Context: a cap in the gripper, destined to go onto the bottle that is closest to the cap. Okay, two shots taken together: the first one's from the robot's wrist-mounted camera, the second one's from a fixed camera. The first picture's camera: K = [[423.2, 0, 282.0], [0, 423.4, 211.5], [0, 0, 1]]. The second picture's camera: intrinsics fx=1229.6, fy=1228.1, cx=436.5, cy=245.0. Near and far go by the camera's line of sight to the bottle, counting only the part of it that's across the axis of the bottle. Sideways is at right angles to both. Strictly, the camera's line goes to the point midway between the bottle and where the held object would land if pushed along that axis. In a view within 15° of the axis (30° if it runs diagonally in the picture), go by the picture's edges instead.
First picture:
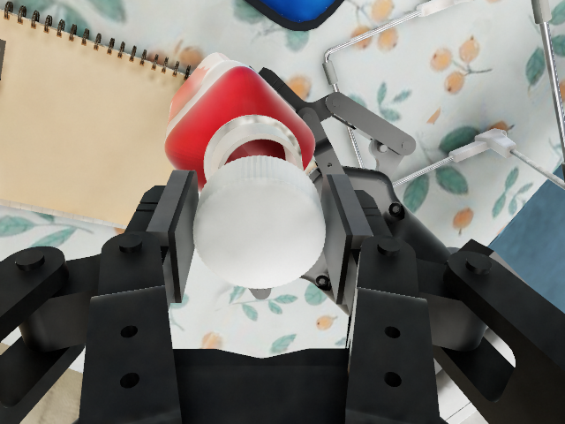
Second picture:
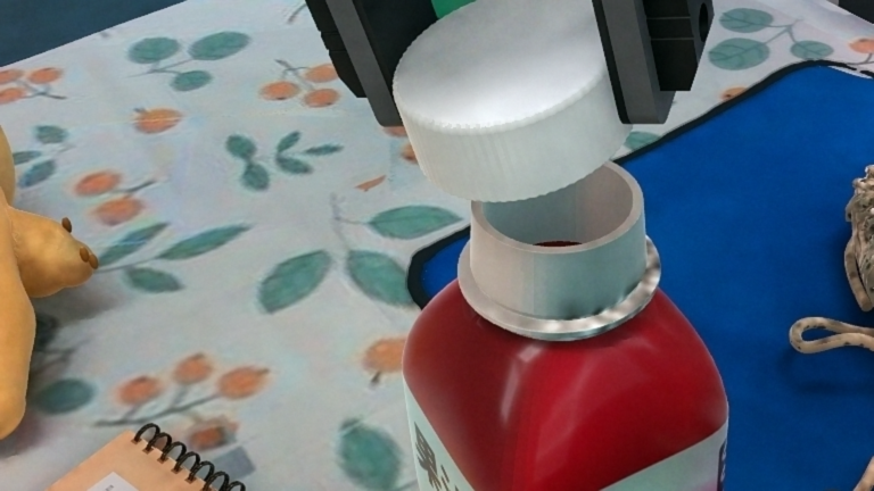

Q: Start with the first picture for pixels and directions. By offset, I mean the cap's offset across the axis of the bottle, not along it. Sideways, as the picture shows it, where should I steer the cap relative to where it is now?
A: Further right
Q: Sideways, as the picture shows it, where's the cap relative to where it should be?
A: Too far left
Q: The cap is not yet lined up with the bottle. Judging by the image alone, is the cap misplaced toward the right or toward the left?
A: Toward the left
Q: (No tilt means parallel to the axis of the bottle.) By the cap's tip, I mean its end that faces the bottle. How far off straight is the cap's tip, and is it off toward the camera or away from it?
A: 2°, toward the camera
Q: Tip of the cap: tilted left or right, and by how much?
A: Right by 13°
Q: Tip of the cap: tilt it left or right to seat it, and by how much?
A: Left by 13°
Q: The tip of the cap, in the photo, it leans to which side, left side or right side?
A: right
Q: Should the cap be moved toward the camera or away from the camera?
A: toward the camera
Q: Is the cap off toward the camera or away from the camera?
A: away from the camera
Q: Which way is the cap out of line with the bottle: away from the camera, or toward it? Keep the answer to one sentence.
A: It is out of line away from the camera.
